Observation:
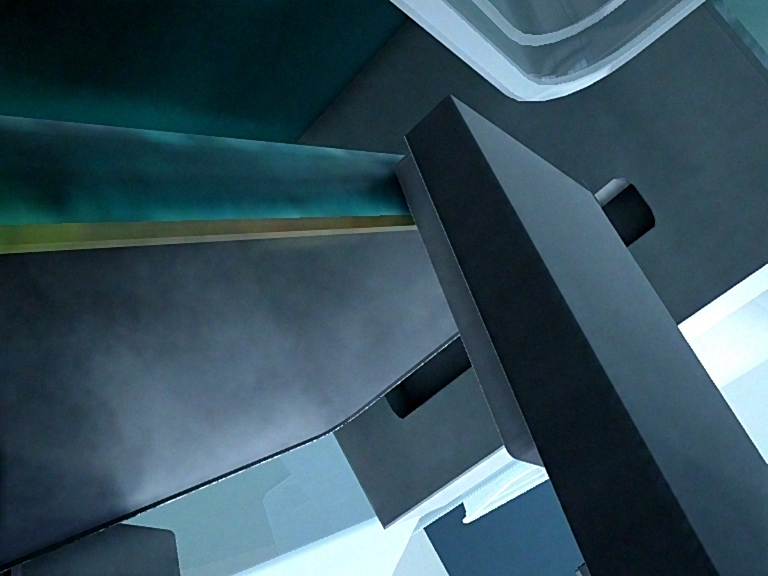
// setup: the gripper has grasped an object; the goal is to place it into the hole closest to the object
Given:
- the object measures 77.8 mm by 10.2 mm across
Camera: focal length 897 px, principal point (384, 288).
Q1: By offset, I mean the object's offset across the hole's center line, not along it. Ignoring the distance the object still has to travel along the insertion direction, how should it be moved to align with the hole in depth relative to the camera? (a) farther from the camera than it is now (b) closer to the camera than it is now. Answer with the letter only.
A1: a
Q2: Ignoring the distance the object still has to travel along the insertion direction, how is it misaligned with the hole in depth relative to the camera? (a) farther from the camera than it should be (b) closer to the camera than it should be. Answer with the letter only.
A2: b
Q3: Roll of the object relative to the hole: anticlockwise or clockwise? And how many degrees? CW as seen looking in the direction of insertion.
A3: 0°
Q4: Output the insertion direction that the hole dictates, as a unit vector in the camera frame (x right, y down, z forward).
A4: [0.59, -0.03, 0.81]
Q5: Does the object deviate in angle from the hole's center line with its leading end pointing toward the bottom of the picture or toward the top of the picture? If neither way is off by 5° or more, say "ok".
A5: ok
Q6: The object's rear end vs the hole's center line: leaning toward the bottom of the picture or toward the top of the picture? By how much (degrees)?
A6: 4° down
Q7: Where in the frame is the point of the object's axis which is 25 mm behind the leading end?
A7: (390, 328)
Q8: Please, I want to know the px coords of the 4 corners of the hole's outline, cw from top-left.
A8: (373, 376), (623, 171), (660, 221), (399, 422)
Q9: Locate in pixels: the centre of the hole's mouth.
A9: (501, 307)
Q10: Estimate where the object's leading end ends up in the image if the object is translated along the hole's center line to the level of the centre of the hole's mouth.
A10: (516, 307)
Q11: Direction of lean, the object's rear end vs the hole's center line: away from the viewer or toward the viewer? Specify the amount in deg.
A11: 7° toward
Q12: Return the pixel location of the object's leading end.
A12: (450, 313)
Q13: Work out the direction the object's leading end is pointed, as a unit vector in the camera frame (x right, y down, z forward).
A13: [0.48, -0.08, 0.87]
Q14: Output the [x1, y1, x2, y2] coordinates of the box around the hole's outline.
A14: [373, 171, 660, 422]
